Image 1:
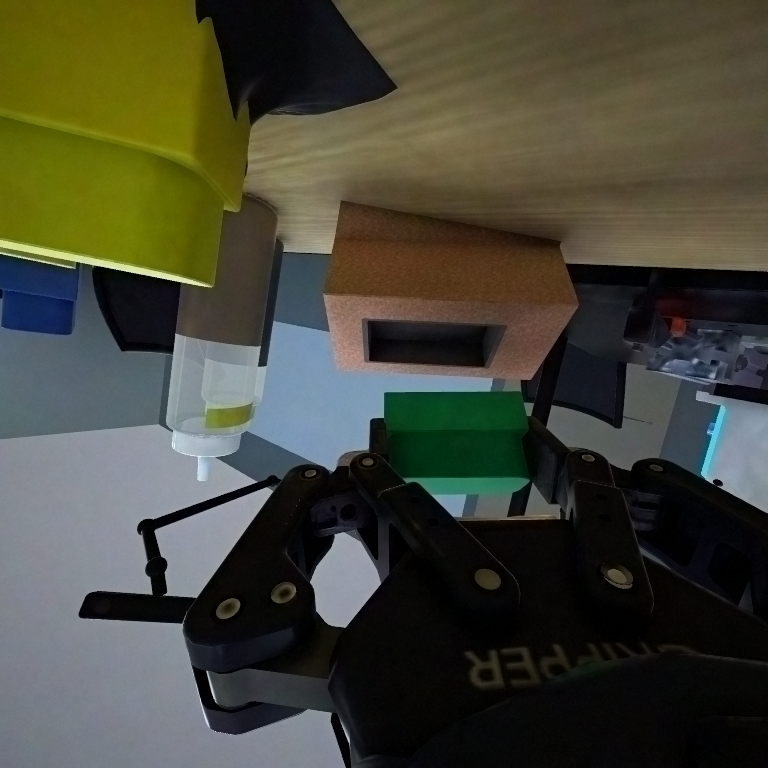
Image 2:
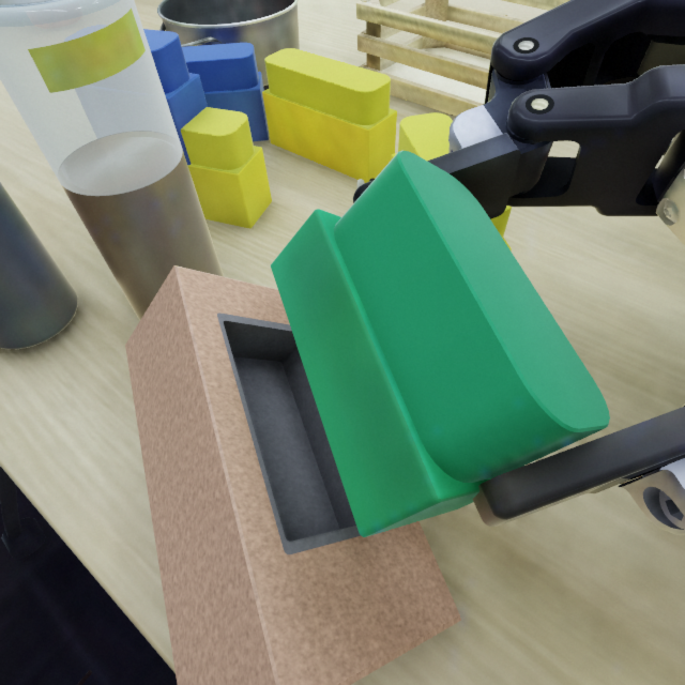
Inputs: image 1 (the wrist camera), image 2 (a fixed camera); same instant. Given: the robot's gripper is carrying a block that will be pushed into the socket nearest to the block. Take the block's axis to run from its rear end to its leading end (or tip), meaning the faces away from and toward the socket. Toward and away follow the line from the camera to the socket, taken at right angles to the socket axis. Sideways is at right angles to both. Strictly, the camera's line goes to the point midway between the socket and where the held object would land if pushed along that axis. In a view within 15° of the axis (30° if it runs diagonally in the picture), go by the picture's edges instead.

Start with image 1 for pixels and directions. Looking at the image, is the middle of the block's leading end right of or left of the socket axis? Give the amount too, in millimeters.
Right, 7.8 mm
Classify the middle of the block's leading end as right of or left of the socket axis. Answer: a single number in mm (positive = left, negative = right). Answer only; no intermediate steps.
-7.8
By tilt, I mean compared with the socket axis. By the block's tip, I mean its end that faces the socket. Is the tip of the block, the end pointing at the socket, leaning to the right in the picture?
No
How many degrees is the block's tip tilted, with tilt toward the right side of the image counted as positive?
-3°
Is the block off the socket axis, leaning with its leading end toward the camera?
Yes
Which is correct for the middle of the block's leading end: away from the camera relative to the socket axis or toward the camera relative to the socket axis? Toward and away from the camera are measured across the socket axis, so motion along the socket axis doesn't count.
Away
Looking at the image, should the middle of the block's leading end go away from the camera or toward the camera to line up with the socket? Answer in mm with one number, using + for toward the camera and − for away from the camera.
9.8
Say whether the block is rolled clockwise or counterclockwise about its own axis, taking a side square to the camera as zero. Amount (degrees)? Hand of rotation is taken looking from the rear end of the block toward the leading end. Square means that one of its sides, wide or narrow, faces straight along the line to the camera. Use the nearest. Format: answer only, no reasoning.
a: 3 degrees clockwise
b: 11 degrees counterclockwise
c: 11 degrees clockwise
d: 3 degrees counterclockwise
c
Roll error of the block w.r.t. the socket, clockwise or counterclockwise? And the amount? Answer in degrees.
Counterclockwise, 1 degree
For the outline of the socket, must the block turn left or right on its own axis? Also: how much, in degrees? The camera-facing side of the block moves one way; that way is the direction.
Right, 1 degree
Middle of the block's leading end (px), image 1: [447, 407]
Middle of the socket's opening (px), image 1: [430, 345]
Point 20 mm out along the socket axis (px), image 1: [430, 376]
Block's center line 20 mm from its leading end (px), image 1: [452, 445]
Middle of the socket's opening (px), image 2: [299, 416]
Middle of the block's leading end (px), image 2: [361, 382]
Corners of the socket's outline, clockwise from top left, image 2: [222, 320], [308, 333], [381, 519], [286, 542]
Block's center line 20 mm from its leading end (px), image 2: [424, 333]
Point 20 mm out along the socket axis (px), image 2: [342, 378]
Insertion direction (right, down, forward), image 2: [-0.61, 0.59, 0.53]
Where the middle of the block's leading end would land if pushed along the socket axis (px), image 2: [285, 447]
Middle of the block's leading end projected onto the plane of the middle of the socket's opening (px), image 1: [445, 356]
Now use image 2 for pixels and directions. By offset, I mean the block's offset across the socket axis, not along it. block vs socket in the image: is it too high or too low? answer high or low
low
